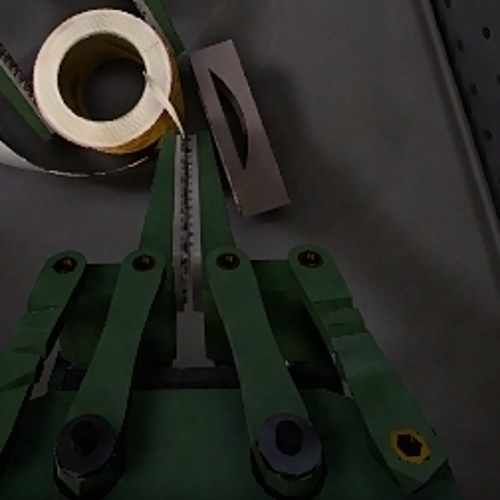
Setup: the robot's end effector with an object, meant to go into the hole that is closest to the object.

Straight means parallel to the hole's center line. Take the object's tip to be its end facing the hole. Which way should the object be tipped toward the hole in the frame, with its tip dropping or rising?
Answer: rising
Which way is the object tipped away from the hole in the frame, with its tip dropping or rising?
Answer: dropping
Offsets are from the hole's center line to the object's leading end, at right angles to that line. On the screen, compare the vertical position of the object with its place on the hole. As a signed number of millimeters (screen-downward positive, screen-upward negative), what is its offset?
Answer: +15.8 mm
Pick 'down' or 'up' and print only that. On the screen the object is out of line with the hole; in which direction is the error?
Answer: down
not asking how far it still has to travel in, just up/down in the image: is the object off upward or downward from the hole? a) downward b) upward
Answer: a
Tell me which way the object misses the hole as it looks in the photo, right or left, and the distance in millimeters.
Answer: Left, 26.1 millimeters
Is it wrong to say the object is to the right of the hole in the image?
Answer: Yes
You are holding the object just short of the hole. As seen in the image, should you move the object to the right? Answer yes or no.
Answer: Yes
